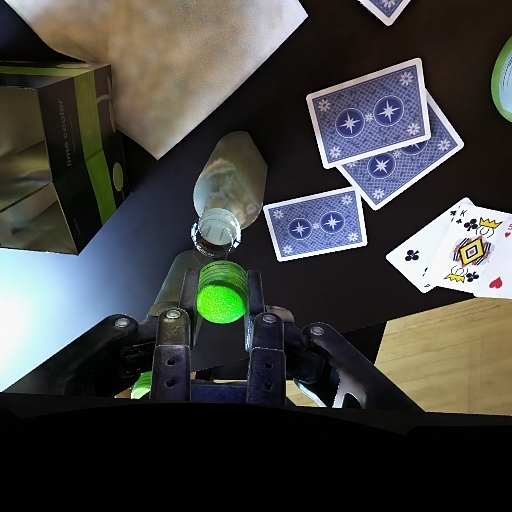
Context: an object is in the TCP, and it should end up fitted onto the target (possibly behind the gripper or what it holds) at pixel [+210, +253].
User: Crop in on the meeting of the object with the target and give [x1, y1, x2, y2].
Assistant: [160, 200, 290, 330]
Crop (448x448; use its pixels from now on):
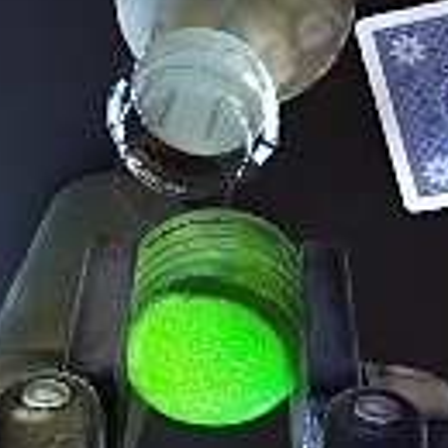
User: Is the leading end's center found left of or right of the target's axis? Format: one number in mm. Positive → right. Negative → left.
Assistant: 11
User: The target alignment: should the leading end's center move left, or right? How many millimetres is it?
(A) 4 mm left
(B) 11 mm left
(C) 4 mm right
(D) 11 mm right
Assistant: B
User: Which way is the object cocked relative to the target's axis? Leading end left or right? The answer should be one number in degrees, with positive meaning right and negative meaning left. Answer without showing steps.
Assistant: -6.2
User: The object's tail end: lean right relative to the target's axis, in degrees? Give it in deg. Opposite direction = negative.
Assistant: 6.2
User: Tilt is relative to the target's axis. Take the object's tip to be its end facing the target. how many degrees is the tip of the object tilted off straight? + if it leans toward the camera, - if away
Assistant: -4.5°
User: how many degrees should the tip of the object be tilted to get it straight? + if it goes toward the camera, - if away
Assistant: +4.5°
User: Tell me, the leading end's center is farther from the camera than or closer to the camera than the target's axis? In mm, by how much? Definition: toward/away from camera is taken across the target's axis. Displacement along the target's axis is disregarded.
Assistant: 1 mm farther
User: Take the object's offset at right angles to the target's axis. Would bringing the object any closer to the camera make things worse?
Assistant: No
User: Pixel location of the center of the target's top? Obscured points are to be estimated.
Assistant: [172, 183]
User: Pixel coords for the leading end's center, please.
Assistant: [216, 283]
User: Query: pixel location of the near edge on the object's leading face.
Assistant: [238, 208]
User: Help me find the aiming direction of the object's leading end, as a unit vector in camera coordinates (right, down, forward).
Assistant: [-0.05, -0.49, 0.87]
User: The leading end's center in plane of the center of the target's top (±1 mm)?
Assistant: No
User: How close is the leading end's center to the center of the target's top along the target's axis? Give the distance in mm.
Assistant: 20 mm
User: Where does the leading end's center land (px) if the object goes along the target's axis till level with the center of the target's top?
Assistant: [235, 209]
